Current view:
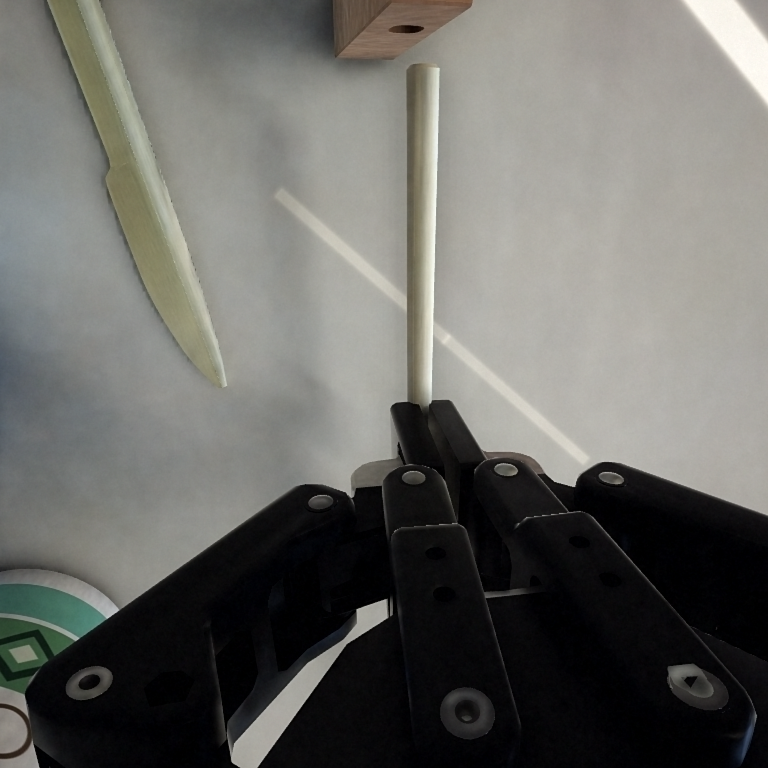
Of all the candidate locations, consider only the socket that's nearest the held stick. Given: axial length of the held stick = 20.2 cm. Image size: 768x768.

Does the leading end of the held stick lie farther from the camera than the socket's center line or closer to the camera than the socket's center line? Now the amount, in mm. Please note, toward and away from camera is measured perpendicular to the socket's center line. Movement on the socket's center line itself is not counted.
closer, 3.8 mm

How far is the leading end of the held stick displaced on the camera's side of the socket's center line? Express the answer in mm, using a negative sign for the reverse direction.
3.8

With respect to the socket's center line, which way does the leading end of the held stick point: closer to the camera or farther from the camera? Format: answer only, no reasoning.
closer

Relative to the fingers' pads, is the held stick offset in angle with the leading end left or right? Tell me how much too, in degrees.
0°
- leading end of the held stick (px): (422,64)
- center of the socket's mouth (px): (406,29)
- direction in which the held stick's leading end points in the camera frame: [-0.02, -0.94, -0.35]
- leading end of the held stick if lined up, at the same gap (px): (406,68)
